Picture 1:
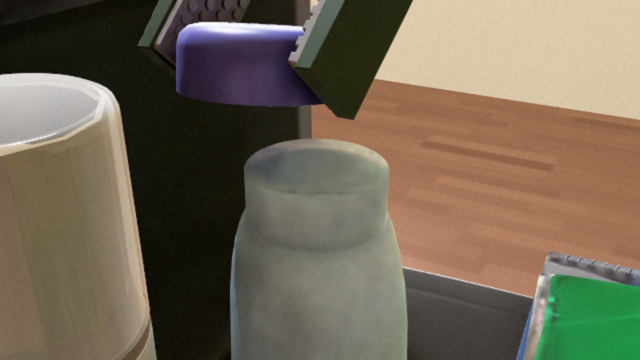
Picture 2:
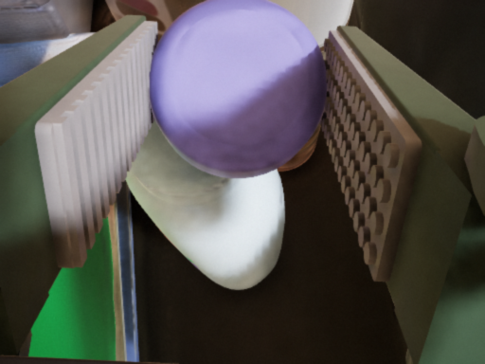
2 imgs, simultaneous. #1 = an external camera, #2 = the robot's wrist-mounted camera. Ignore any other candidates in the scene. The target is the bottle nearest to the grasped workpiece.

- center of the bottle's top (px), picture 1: (316, 166)
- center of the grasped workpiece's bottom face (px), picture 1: (259, 94)
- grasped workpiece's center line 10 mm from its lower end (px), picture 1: (260, 55)
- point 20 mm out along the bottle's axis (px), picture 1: (317, 93)
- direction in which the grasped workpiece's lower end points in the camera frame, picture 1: [-0.05, 0.97, 0.25]
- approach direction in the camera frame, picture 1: [-0.01, 0.89, 0.45]
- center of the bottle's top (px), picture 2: (182, 130)
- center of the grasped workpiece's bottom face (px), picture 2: (237, 97)
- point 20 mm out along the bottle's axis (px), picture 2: (169, 98)
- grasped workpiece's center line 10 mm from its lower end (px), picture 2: (238, 86)
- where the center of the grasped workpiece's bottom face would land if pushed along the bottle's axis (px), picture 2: (240, 124)
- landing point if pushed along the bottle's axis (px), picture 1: (261, 154)

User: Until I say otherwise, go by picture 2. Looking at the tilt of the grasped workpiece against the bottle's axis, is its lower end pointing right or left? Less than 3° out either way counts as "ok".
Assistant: ok

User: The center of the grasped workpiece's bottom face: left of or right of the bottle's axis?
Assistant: right

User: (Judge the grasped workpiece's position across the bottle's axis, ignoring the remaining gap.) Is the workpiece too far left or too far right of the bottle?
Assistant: right

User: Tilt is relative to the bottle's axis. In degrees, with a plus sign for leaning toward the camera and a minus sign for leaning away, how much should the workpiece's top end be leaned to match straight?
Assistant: -12°
